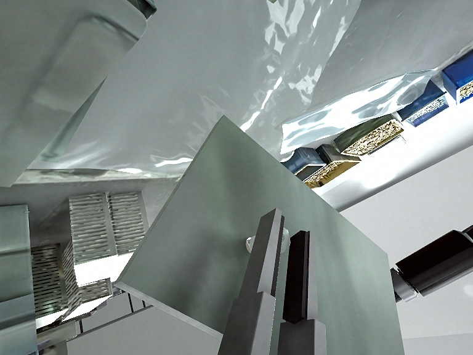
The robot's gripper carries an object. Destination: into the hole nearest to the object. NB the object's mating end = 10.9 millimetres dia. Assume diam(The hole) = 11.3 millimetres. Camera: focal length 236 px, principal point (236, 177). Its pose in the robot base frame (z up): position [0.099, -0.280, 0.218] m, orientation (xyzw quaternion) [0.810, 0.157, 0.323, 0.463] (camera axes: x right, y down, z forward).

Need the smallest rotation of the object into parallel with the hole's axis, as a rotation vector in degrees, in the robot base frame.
[-3, 1, -7]
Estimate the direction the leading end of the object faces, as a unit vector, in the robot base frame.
[0.12, -0.98, -0.15]
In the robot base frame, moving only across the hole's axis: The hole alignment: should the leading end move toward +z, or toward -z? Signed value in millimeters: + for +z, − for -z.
+0.1
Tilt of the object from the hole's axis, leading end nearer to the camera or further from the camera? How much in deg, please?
7 deg further
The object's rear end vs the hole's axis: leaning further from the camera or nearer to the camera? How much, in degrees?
7 deg nearer
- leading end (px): (255, 244)
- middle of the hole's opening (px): (252, 245)
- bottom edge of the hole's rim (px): (255, 254)
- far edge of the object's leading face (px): (262, 242)
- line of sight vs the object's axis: 37 deg
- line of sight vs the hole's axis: 43 deg
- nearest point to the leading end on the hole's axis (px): (255, 244)
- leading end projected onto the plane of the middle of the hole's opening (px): (252, 245)
